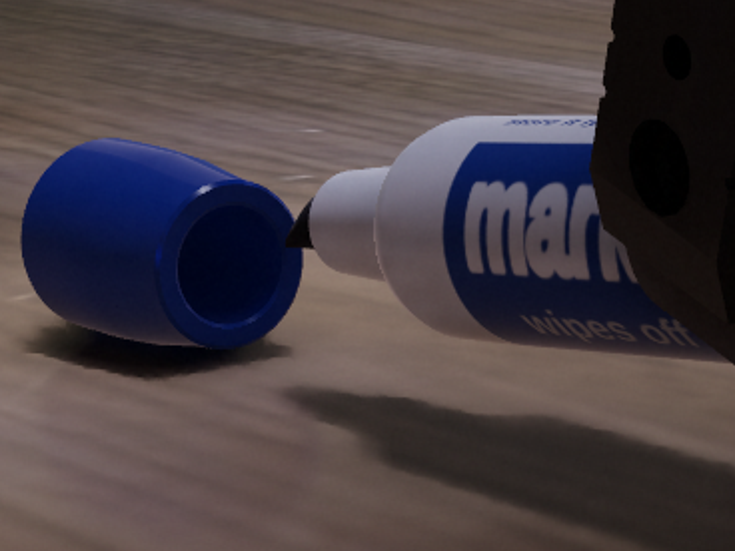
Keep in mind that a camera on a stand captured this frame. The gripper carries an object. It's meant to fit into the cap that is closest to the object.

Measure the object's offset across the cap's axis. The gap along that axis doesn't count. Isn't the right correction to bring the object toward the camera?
No

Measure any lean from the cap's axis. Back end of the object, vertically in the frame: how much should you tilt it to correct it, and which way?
5.3°, down

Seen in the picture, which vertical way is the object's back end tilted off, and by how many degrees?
Up, 5.3°

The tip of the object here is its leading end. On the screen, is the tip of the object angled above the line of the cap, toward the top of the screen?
No

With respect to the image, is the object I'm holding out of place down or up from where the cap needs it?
up
